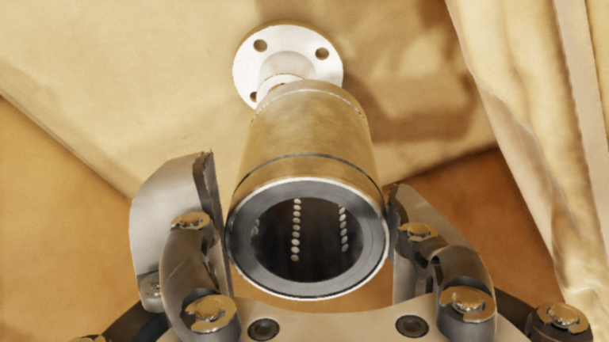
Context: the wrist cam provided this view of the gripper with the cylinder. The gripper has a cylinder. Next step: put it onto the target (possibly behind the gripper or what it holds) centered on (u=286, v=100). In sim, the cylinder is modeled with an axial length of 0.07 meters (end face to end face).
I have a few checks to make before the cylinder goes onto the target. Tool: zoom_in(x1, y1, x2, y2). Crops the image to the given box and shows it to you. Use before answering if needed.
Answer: zoom_in(180, 32, 490, 342)
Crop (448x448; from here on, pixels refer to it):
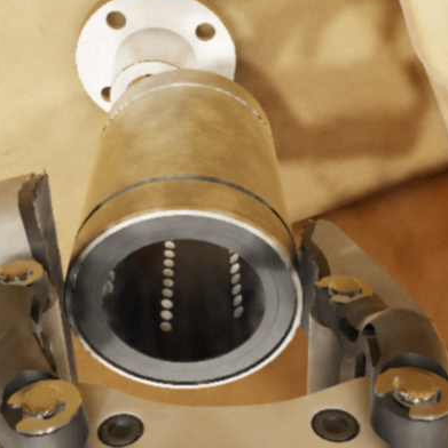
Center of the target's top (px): (153, 98)
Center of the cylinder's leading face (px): (186, 148)
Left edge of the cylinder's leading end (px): (100, 144)
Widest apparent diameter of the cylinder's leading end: 171 px
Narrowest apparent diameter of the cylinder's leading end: 150 px
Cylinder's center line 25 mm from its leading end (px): (185, 193)
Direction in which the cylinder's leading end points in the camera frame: [0.02, -0.55, 0.84]
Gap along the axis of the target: 22.5 mm
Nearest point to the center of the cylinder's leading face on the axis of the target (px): (150, 143)
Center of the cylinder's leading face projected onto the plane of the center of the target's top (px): (186, 104)
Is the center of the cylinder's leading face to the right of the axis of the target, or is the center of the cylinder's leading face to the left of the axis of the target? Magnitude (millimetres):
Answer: 10.7 mm right
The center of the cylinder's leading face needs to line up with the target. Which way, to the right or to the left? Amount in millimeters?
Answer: 10.7 mm left
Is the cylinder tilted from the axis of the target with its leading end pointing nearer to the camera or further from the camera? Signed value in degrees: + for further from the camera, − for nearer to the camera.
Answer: 11
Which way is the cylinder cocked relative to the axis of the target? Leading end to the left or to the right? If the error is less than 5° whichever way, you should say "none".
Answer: none
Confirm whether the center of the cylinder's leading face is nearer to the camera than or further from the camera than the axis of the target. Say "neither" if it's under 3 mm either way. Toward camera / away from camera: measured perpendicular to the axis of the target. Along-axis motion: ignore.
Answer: neither
